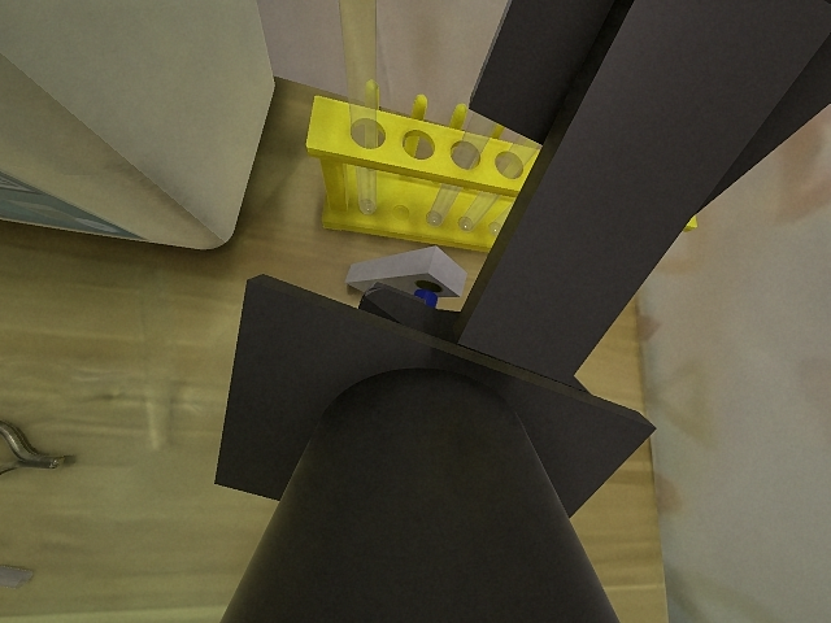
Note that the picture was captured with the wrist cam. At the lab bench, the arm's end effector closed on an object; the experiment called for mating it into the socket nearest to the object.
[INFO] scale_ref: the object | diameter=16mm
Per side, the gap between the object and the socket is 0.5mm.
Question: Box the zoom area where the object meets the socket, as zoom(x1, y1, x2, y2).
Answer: zoom(370, 250, 500, 380)
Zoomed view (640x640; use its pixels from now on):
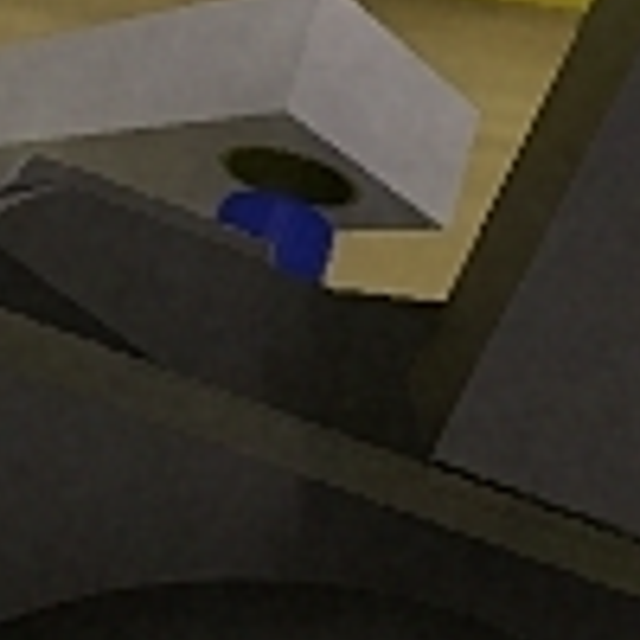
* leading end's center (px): (277, 217)
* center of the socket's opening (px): (290, 178)
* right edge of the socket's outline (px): (354, 196)
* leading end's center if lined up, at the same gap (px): (281, 207)

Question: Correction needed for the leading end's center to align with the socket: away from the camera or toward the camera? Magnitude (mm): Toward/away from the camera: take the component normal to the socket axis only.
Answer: Hard to tell from this view: somewhere between 10 mm toward and 0 mm. A closer look or another angle would help.
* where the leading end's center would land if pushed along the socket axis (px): (286, 189)

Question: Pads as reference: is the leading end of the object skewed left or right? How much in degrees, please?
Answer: Can't tell exactly from this view: probably between 27° left and 46° right. I'd look again from closer, or from another side.

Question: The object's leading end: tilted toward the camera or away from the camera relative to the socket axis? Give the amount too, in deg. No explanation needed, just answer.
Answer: away, 3°
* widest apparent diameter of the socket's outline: 132 px
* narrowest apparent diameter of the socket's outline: 46 px
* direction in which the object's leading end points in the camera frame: [0.27, -0.92, 0.28]
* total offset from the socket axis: 4 mm
